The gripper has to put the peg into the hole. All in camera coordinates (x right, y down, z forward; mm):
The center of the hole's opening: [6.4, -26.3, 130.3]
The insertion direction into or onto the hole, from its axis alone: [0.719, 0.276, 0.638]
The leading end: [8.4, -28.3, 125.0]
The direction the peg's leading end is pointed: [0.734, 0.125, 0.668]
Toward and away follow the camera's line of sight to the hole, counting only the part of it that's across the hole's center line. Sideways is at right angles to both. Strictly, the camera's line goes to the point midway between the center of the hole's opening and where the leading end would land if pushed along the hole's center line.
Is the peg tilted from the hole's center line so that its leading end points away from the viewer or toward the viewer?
Away
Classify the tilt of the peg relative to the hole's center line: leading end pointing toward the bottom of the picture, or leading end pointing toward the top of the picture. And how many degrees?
Up, 7 degrees
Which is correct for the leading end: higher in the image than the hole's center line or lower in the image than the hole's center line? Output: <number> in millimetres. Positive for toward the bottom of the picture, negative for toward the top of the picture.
-3.8
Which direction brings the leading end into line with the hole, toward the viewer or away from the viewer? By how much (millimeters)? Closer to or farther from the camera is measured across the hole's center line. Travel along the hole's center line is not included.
Away, 4.0 mm
